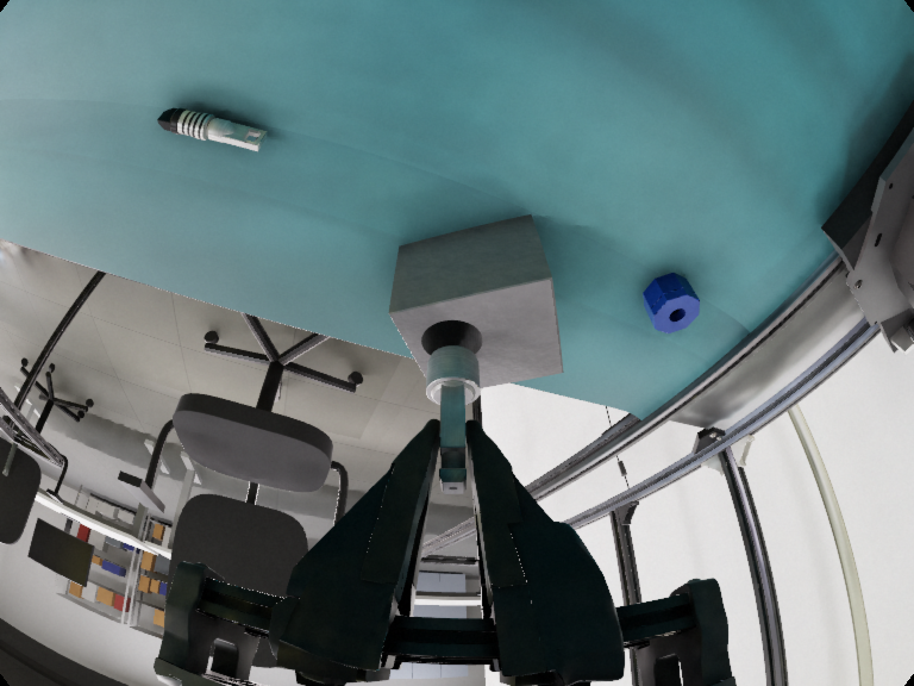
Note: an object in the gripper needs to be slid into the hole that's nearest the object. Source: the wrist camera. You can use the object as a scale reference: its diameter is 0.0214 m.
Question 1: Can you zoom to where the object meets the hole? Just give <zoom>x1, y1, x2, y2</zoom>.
<zoom>320, 250, 610, 540</zoom>
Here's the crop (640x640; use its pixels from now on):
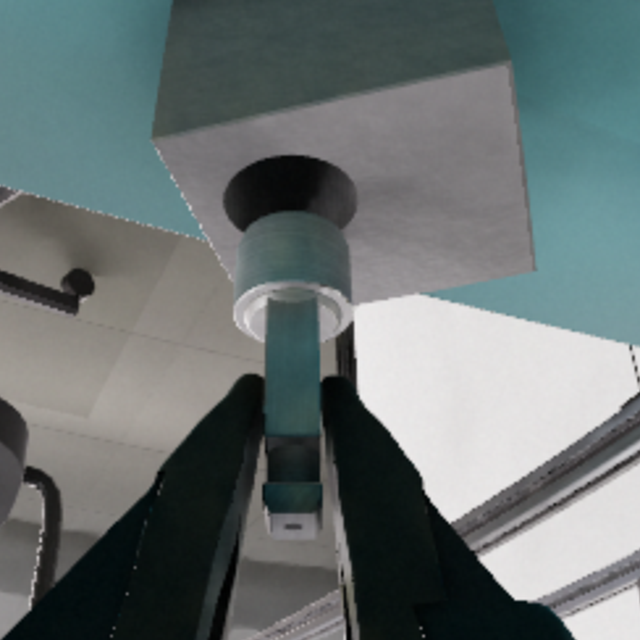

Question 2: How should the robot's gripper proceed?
It's lined up and straight, so slide it straight in.

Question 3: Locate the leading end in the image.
(293, 243)

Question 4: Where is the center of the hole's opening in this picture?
(290, 202)

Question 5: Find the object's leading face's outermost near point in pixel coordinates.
(292, 208)

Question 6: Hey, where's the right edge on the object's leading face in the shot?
(346, 242)

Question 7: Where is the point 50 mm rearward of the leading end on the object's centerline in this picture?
(293, 491)

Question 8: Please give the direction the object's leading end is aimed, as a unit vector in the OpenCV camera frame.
[-0.01, -0.76, 0.65]

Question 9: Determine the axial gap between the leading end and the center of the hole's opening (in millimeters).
10.5 mm

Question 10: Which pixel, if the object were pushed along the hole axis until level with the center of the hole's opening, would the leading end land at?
(292, 201)

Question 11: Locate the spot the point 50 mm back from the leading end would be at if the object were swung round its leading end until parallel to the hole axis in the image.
(297, 490)

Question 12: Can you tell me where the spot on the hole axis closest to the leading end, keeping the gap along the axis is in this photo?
(291, 244)
